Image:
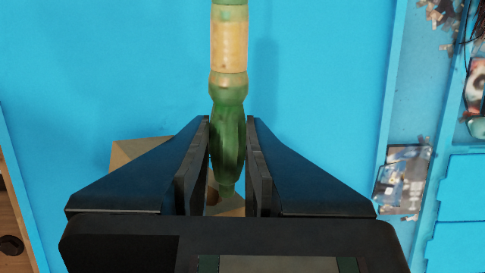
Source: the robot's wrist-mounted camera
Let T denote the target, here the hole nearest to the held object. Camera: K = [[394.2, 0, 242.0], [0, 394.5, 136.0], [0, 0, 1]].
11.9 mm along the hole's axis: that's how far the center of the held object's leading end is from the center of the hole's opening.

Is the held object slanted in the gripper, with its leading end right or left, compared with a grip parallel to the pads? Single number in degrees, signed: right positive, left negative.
0
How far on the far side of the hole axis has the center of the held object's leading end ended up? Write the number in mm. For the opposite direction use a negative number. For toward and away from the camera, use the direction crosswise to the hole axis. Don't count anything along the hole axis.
-13.5
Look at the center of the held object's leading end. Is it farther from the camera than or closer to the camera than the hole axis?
closer
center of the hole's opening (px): [204, 194]
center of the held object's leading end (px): [226, 194]
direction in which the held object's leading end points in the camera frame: [-0.03, 0.92, 0.40]
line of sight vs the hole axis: 57°
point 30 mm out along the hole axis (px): [218, 138]
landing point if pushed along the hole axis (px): [220, 216]
